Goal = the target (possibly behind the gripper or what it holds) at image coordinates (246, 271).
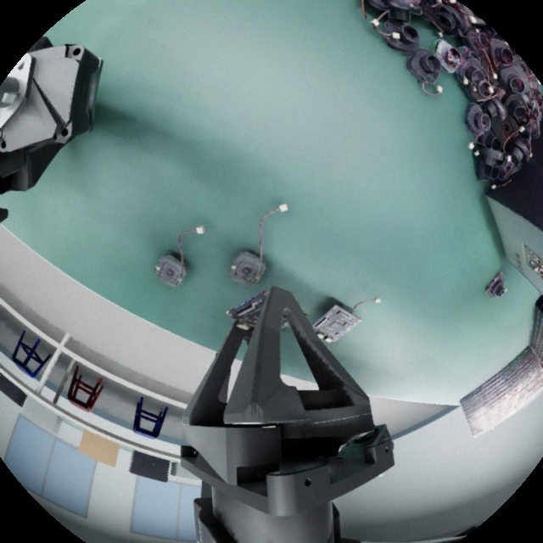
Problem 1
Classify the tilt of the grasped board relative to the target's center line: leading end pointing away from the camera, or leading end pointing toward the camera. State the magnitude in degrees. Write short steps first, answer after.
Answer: Leading end at (267, 313)
10 mm back along its center line: (266, 327)
If it were straight, that would be at (267, 325)
The difference has a component of 2.2 px away from the camera
At about 1.06 px/mm, that's 2.2 / 1.06 = 2.1 mm
Its back end leans asin(2.1 / 10) = 12° that way, so its leading end points toward the camera
Answer: Toward, 12 degrees
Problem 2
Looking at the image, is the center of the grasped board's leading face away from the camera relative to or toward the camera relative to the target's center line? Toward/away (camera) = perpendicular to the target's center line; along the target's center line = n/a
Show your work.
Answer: Leading end at (267, 313), target at (246, 271)
Gap along the axis ≈ 36.4 mm
Pushed straight on, it lands at (267, 279)
Its miss has a component of 6.8 px away from the camera
Scale that way ≈ 1.07 px/mm
Offset = 6.8 / 1.07 = 6.4 mm
Answer: Away
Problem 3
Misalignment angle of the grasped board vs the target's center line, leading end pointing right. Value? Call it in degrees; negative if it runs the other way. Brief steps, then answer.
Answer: Leading end at (267, 313)
10 mm back along its center line: (266, 327)
If it were straight, that would be at (267, 325)
The difference has a component of 0.3 px left
At about 1.64 px/mm, that's 0.3 / 1.64 = 0.2 mm
Its back end leans asin(0.2 / 10) = 1° that way, so its leading end points right
Answer: +1
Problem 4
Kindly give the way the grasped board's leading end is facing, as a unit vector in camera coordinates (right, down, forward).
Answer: [0.02, -0.74, 0.67]
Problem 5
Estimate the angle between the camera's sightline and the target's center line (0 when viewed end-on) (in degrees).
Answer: 36 degrees
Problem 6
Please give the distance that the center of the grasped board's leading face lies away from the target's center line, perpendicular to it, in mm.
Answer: 16.9 mm
